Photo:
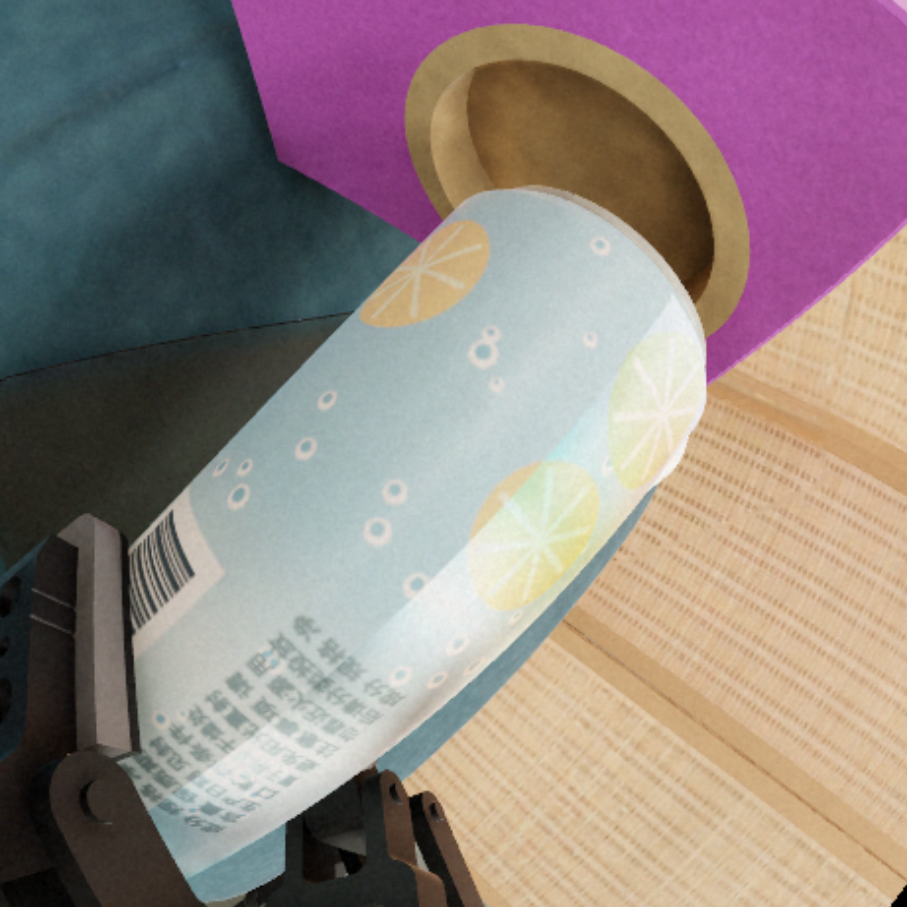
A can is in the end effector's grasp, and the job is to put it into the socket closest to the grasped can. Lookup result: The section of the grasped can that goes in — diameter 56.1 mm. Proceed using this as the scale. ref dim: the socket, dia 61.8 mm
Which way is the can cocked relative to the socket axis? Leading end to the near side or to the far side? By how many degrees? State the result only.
near side, 8 degrees
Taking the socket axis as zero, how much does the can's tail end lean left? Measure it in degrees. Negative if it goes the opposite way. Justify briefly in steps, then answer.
Leading end at [593, 295]
50 mm back along its center line: [406, 500]
If it were straight, that would be at [426, 515]
The difference has a component of 23.0 px left
At about 6.28 px/mm, that's 23.0 / 6.28 = 3.7 mm
Its tail end leans asin(3.7 / 50) = 4° that way, so its leading end points right
Answer: 4
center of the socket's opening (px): [561, 207]
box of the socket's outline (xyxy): [430, 59, 714, 328]
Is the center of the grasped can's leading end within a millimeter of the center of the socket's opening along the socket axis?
no
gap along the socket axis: 11.6 mm
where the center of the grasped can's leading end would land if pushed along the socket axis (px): [619, 257]
